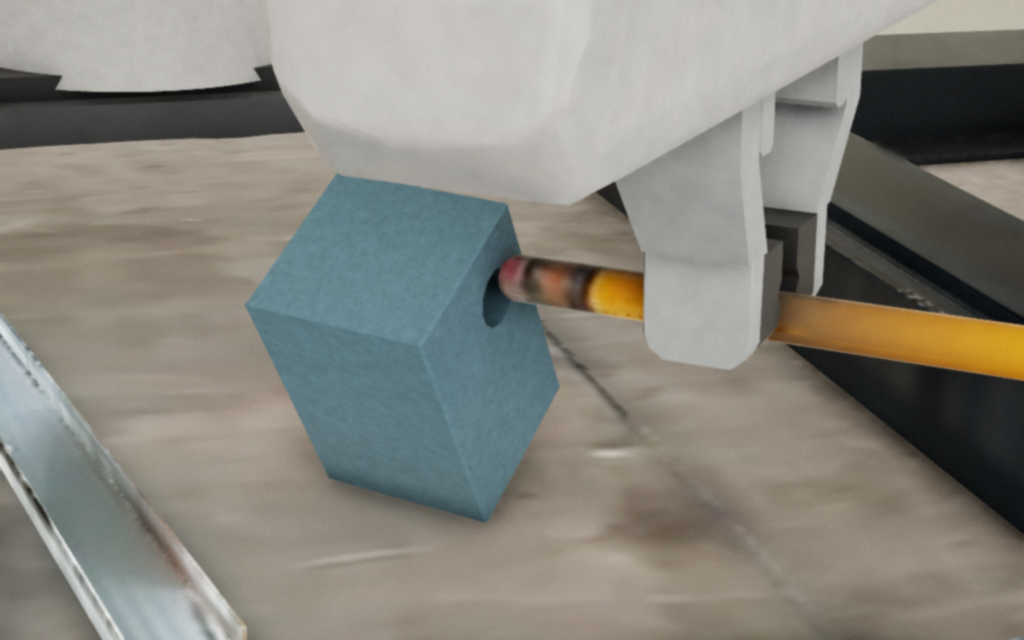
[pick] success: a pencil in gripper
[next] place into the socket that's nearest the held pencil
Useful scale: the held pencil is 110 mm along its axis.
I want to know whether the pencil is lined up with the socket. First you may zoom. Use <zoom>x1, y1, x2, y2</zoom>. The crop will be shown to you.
<zoom>440, 150, 660, 370</zoom>
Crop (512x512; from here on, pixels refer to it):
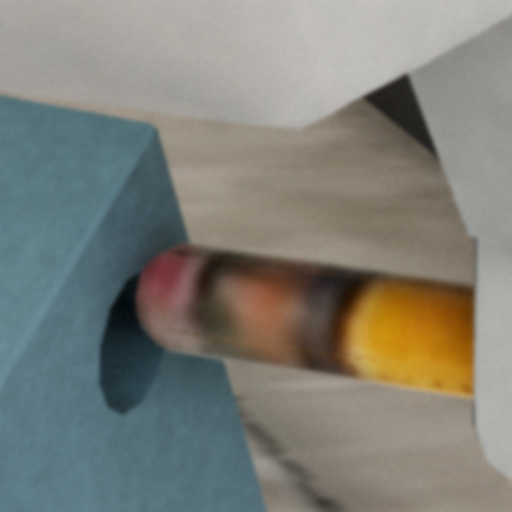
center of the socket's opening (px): [134, 342]
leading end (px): [154, 293]
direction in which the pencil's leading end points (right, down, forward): [-0.88, -0.14, 0.45]
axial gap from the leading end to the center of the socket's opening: 0.5 mm
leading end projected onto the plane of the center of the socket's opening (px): [148, 292]

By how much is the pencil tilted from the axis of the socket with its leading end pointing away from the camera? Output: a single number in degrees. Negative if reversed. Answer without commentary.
1.8

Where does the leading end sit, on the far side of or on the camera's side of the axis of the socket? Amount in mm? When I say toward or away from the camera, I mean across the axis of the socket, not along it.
far side, 0.6 mm

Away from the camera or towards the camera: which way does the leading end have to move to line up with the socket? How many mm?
towards, 0.6 mm
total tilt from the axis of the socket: 3.5°
